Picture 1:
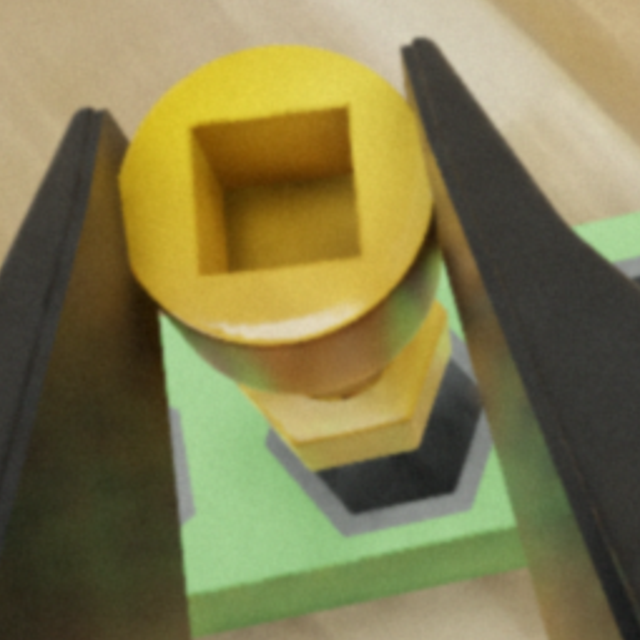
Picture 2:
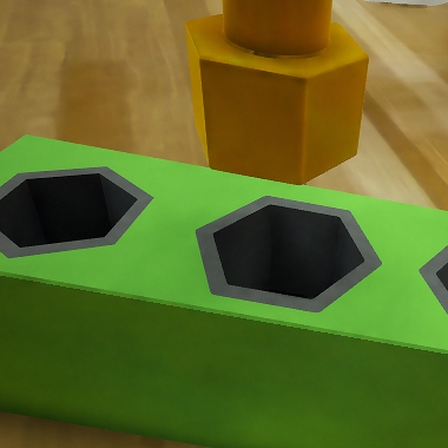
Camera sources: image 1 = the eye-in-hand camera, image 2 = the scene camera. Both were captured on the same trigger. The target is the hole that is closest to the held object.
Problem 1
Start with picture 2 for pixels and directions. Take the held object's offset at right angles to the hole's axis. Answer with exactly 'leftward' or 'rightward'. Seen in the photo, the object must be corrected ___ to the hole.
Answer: rightward
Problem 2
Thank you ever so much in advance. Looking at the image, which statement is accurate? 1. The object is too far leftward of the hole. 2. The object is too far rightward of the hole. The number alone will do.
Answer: 1
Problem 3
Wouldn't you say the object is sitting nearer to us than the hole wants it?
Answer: No
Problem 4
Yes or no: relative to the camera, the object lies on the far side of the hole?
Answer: Yes
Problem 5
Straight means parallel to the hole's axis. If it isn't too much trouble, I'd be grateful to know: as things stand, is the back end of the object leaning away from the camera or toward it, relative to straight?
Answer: Toward
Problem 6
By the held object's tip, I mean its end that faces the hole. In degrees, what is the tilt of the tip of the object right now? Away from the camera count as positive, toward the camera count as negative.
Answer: +2°
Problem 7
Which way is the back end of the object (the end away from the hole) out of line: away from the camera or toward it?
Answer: Toward it
